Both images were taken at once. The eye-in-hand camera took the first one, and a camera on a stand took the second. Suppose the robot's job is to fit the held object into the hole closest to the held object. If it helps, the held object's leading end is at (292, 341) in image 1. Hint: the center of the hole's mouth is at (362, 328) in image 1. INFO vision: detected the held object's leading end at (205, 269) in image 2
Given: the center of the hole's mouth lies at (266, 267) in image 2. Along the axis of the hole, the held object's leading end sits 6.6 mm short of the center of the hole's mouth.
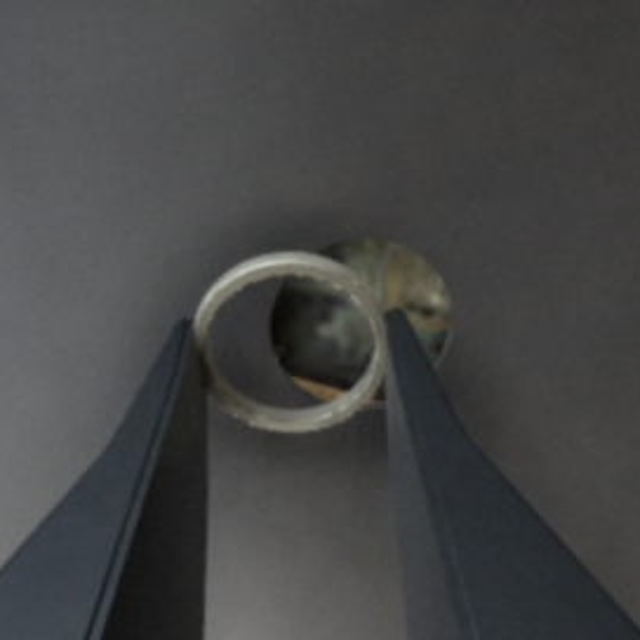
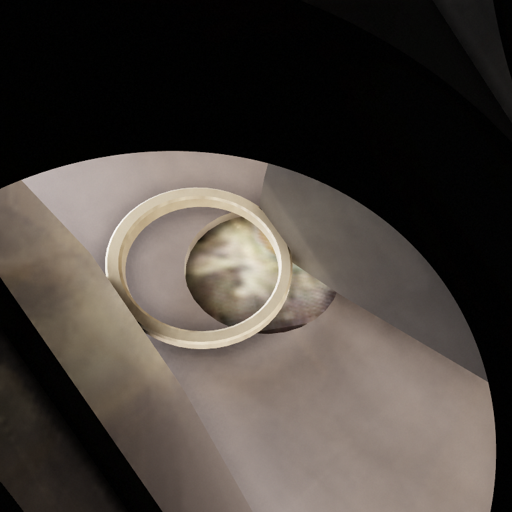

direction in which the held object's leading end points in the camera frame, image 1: [-0.02, -0.50, 0.87]
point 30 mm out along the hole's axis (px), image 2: (268, 160)
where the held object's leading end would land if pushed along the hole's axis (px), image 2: (208, 287)
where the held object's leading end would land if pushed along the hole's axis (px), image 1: (290, 326)
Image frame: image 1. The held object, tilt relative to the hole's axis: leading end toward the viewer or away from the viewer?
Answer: toward
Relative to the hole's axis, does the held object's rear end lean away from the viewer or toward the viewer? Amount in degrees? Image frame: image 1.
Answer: 7° away
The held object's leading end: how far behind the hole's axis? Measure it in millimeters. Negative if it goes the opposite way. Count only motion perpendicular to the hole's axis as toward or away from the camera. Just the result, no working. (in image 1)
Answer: -3.2
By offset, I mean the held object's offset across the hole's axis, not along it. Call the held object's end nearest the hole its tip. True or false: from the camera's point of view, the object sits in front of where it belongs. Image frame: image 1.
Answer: True
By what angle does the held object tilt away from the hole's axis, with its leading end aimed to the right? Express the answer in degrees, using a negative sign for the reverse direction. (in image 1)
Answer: +6
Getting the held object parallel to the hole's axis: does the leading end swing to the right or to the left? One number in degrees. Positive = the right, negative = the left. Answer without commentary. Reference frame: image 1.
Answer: -6
